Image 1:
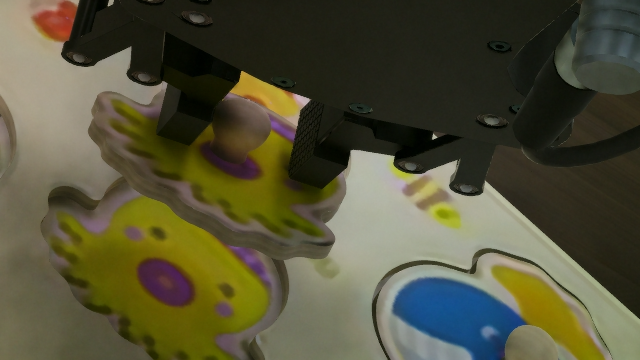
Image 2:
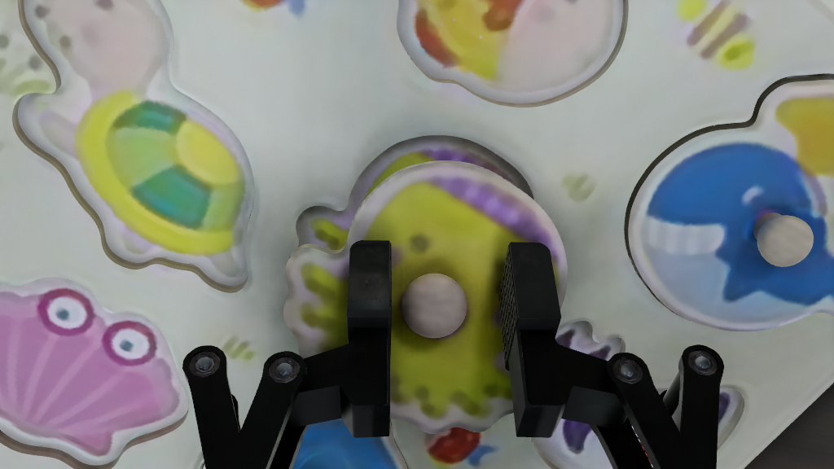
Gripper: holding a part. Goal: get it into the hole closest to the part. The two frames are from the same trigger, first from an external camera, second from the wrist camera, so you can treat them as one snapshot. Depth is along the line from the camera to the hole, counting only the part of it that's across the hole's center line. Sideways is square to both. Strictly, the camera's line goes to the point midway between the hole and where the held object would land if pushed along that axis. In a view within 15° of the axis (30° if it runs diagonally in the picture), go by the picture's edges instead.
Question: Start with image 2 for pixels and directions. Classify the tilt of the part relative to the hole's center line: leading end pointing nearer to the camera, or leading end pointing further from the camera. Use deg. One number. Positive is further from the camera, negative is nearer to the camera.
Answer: +14
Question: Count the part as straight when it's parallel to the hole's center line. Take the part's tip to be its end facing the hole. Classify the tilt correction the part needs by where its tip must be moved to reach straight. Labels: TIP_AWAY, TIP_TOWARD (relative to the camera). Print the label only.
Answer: TIP_TOWARD
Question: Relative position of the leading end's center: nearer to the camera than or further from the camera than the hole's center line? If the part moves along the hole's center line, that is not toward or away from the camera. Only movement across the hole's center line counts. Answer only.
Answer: Nearer
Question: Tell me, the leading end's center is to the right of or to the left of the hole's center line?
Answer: Left
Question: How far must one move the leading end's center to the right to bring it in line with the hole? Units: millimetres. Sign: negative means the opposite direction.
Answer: +0.9
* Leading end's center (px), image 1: [221, 172]
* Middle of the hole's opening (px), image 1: [171, 268]
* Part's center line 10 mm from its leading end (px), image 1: [239, 134]
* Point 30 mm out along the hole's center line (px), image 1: [229, 182]
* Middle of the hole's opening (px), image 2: [422, 255]
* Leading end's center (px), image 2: [429, 303]
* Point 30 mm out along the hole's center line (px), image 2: [436, 318]
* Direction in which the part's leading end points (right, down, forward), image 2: [-0.05, -0.20, 0.98]
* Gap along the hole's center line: 29.1 mm
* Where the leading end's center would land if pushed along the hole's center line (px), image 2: [415, 244]
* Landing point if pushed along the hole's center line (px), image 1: [166, 255]
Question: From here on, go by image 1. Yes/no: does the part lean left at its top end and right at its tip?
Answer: yes
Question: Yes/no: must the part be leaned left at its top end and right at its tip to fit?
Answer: no
